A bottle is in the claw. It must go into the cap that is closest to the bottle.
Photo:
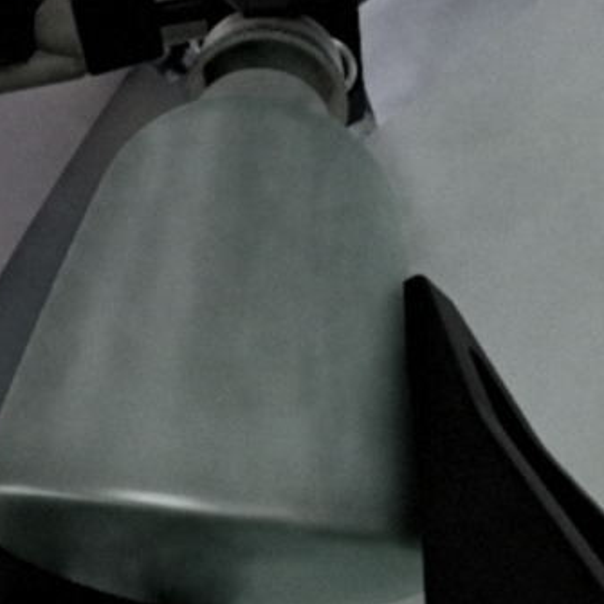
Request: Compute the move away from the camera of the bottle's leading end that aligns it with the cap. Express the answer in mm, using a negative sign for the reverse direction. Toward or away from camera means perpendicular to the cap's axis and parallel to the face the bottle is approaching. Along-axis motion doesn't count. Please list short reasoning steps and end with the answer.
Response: Leading end at x=261, y=131, cap at x=264, y=110
Gap along the axis ≈ 7.3 mm
Pushed straight in, it lands at x=262, y=120
Its miss has a component of 9.7 px away from the camera
Scale that way ≈ 2.88 px/mm
Offset = 9.7 / 2.88 = 3.4 mm
So: -3.4

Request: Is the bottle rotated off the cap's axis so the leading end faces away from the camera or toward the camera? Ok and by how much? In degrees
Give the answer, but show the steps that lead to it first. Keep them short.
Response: If it were straight, the bottle would be seen about 29° from end-on
It's seen about 33° from end-on
Its rear end leans 33 - 29 = 4° away from the camera, so its leading end points toward the camera
So: Toward, 4°
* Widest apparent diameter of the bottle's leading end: 140 px
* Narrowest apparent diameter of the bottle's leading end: 117 px
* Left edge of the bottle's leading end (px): x=191, y=122
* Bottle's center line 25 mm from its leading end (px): x=254, y=183
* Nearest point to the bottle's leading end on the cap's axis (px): x=263, y=121
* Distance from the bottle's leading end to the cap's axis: 3.4 mm
